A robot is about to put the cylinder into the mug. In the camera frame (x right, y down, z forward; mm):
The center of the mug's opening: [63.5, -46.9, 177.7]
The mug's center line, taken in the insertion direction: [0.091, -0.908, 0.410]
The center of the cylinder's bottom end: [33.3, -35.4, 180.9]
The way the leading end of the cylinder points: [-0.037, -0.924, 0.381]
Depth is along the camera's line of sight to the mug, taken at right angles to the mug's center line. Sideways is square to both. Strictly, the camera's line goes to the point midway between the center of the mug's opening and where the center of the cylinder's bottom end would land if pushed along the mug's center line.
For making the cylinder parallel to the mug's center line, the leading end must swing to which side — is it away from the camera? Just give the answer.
Yes
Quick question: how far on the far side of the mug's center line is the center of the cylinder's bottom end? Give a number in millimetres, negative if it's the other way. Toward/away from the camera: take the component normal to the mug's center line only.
0.1
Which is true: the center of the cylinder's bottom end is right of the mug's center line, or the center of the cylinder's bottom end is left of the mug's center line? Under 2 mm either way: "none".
Left
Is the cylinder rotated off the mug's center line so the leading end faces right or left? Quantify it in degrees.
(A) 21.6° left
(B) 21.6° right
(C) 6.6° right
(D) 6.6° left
D
